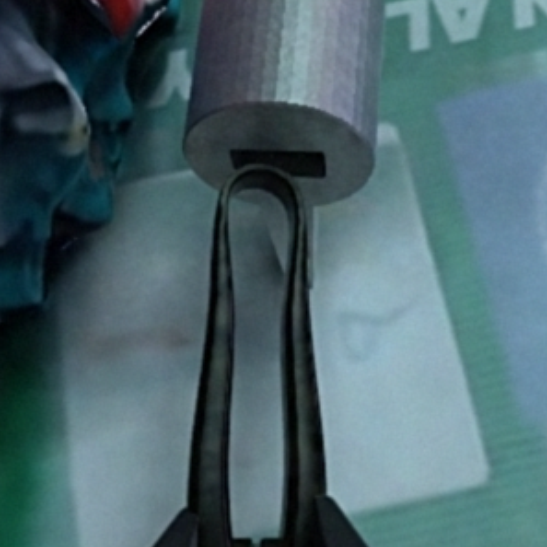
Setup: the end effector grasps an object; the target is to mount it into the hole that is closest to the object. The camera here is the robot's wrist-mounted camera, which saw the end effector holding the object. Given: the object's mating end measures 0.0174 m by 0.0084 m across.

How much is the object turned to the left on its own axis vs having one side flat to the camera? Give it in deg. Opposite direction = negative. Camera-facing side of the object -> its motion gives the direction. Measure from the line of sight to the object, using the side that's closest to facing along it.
-9.2
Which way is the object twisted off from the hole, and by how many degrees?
Clockwise, 16.6°
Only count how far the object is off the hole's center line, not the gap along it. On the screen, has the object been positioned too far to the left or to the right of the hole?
It has been positioned too far to the left.
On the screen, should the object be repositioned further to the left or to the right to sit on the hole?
It should be repositioned further to the right.
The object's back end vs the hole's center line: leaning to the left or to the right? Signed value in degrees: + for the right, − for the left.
+5.4
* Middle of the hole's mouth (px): x=278, y=164
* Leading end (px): x=259, y=172
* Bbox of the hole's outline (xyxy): [227, 149, 326, 178]
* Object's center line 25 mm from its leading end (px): x=258, y=294
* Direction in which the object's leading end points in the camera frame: [0.00, -0.97, 0.23]
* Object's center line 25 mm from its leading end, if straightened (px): x=246, y=293
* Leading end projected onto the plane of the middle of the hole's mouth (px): x=260, y=164
